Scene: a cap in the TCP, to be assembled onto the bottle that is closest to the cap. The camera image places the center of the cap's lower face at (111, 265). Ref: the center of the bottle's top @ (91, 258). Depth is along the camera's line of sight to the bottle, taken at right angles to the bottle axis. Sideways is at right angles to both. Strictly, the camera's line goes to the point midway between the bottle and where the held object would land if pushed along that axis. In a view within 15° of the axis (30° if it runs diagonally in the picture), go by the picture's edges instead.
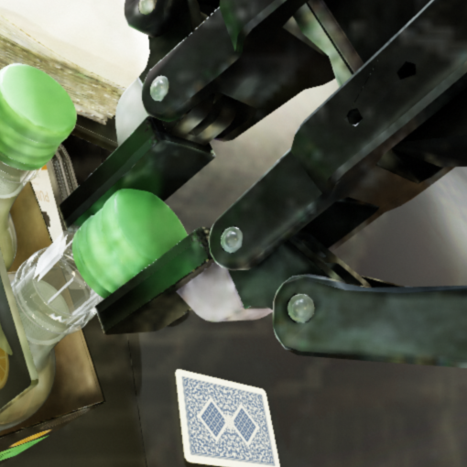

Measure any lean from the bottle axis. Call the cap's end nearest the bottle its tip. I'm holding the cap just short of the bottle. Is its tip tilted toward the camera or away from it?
Toward the camera.
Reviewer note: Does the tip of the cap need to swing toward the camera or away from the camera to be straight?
The tip needs to swing 5° away from the camera.
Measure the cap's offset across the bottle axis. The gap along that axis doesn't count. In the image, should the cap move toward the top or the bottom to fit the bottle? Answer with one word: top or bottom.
top
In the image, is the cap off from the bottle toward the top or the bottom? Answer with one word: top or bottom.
bottom
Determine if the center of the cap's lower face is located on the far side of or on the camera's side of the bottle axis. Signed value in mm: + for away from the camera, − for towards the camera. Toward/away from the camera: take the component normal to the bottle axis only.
1.0
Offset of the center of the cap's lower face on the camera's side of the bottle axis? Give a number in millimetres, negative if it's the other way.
-1.0
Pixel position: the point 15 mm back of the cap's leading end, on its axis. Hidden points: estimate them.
(148, 233)
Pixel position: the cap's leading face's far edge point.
(131, 245)
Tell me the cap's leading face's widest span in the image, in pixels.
97 px
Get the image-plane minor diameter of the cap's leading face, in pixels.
59 px
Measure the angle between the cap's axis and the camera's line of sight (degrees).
52 degrees
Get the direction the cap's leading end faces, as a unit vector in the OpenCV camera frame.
[-0.62, 0.46, 0.63]
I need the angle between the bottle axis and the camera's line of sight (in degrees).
46 degrees
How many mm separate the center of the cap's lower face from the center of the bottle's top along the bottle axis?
2.8 mm
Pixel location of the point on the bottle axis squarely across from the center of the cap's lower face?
(97, 253)
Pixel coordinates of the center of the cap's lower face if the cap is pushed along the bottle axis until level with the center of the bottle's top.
(105, 270)
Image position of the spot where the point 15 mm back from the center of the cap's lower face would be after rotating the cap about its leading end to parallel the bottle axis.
(145, 234)
